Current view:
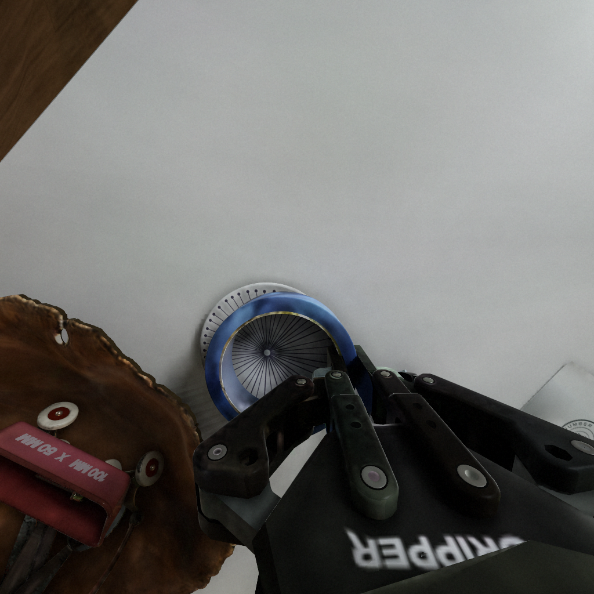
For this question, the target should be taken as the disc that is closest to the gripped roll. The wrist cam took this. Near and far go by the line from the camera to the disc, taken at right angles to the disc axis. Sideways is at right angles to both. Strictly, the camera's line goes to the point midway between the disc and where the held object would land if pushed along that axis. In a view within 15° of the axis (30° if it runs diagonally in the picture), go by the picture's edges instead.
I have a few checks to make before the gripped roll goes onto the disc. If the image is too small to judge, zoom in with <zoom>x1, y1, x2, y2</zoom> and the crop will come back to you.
<zoom>160, 180, 430, 450</zoom>
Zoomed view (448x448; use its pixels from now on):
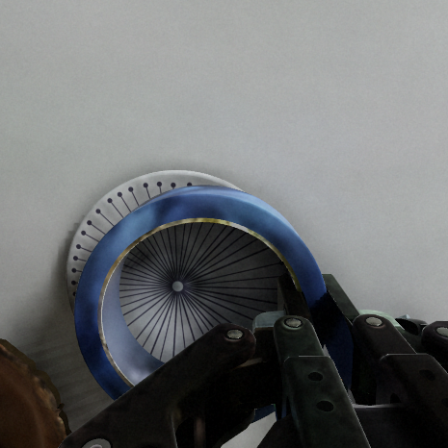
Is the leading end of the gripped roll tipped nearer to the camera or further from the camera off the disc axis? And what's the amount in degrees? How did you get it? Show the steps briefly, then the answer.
If it were straight, the gripped roll would be seen about 24° from end-on
It's seen about 23° from end-on
Its back end leans 24 - 23 = 1° nearer to the camera, so its leading end points further from the camera
So: Further, 1°
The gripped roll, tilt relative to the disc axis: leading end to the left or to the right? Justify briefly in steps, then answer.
Leading end at [204, 293]
20 mm back along its center line: [202, 314]
If it were straight, that would be at [197, 314]
The difference has a component of 3.9 px to the right
At about 2.63 px/mm, that's 3.9 / 2.63 = 1.5 mm
Its back end leans asin(1.5 / 20) = 4° that way, so its leading end points to the left
So: Left
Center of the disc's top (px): [177, 286]
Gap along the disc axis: 4.7 mm
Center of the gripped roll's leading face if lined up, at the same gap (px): [174, 291]
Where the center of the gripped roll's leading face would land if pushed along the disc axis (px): [206, 289]
